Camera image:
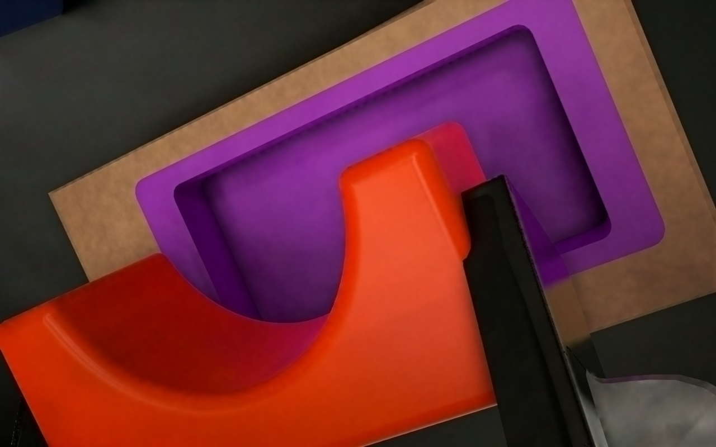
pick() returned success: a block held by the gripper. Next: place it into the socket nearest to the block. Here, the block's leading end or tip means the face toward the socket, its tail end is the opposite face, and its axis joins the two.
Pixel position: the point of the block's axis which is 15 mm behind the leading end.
[278, 320]
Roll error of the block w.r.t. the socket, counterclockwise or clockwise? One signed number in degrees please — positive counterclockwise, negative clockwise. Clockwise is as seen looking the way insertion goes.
0
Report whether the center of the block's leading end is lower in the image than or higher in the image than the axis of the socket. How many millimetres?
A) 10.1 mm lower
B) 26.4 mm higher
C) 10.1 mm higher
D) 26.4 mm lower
A
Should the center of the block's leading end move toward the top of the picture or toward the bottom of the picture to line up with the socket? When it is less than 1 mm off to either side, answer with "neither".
Up
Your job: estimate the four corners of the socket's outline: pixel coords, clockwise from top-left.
[169, 188], [526, 19], [616, 234], [251, 367]
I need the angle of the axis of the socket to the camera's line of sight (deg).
17 deg
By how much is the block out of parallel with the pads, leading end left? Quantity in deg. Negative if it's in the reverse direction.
1
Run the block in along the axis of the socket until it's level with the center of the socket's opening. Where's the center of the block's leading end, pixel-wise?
[340, 267]
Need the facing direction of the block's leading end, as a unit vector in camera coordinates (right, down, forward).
[0.26, -0.20, 0.95]
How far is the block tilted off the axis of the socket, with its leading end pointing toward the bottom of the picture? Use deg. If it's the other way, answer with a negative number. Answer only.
-1
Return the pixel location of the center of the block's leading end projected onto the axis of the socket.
[353, 225]
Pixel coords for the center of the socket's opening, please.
[376, 209]
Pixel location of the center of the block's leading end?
[314, 289]
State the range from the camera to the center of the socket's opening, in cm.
12.4 cm
